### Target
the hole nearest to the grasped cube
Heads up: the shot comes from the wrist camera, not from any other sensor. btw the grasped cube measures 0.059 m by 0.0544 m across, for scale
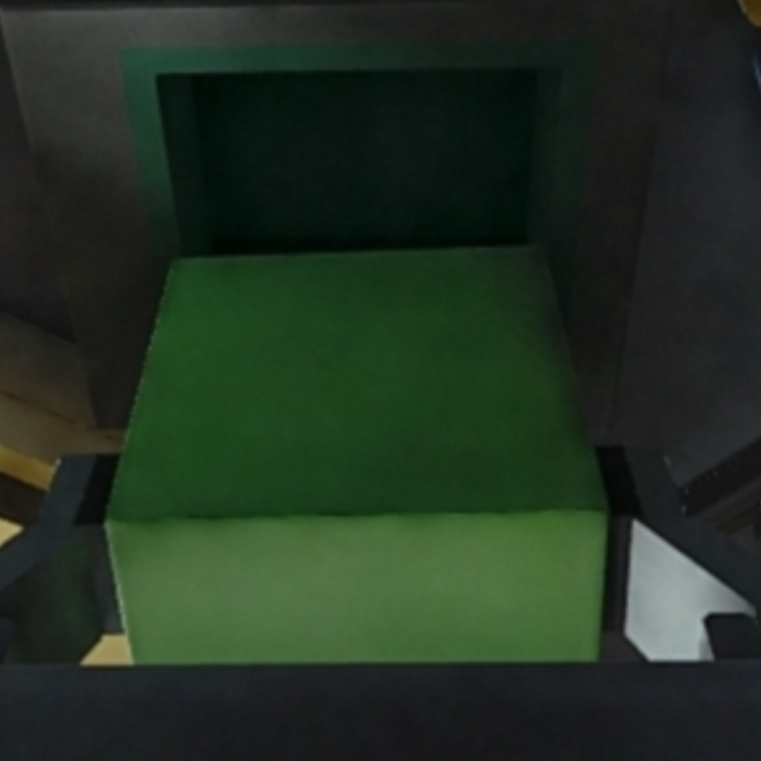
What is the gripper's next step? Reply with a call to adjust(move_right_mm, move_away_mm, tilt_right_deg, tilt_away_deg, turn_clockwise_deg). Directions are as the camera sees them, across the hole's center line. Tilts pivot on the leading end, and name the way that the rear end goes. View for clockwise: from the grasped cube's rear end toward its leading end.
adjust(-1.2, -29.1, -1, 11, 1)
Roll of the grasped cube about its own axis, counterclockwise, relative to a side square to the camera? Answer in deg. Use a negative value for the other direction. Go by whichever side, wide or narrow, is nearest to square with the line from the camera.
2
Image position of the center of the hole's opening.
[360, 216]
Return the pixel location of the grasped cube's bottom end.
[363, 389]
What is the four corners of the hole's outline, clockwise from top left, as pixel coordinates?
[153, 73], [563, 66], [538, 338], [194, 339]
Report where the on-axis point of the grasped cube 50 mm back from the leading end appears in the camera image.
[363, 612]
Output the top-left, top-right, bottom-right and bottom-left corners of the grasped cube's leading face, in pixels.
[171, 256], [544, 243], [536, 509], [206, 516]
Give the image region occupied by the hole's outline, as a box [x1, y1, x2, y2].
[153, 66, 563, 339]
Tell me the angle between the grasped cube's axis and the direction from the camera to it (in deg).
36°
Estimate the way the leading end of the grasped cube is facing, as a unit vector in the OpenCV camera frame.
[0.04, -0.48, 0.88]
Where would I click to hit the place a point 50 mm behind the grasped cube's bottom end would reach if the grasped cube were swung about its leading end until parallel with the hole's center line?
[356, 657]
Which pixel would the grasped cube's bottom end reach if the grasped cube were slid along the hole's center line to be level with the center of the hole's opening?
[364, 344]
